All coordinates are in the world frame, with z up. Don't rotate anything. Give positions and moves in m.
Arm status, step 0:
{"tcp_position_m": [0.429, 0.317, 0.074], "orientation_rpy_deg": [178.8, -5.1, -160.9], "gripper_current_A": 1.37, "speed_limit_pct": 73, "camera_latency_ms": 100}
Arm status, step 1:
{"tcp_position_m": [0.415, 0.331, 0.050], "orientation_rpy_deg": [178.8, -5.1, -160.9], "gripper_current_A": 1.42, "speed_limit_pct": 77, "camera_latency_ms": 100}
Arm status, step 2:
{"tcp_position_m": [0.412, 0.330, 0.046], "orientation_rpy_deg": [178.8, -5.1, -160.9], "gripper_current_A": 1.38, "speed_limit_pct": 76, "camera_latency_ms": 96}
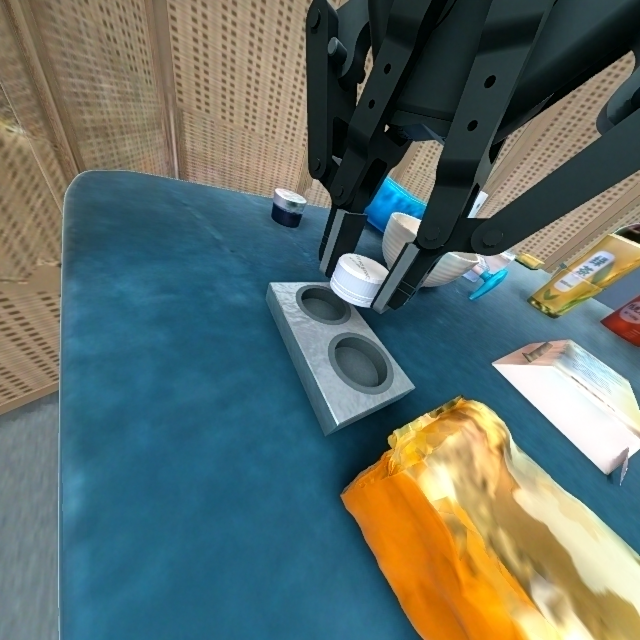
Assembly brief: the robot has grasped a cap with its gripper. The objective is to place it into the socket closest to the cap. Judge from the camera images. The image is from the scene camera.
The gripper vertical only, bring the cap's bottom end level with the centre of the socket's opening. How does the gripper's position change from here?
[0.000, 0.000, -0.022]

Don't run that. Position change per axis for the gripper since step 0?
[-0.017, 0.013, -0.028]

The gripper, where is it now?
[0.412, 0.330, 0.046]
